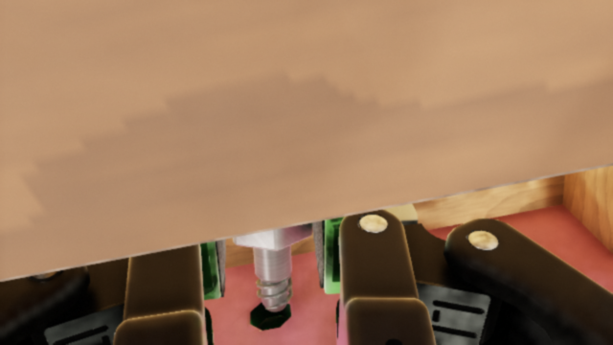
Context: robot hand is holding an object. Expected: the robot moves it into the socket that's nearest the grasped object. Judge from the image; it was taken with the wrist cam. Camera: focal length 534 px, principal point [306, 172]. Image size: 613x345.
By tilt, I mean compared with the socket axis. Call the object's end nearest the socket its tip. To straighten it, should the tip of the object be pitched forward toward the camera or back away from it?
The tip should be pitched back away from the camera.
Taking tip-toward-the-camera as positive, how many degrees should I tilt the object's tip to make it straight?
-6 degrees
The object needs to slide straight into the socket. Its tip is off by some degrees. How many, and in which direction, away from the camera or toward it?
6 degrees, toward the camera.
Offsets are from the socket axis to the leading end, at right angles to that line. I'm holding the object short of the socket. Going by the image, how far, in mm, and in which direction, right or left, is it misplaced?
2 mm, right
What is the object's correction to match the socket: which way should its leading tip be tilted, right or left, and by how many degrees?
Right, 9 degrees
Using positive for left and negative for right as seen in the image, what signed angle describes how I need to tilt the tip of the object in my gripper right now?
-9°
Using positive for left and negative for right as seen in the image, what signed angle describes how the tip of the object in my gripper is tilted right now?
9°
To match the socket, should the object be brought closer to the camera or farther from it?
Farther
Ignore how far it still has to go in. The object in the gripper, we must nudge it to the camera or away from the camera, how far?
Away from the camera, 1 mm.
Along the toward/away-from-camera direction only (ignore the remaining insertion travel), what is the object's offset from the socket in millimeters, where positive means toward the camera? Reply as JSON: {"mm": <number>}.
{"mm": 1}
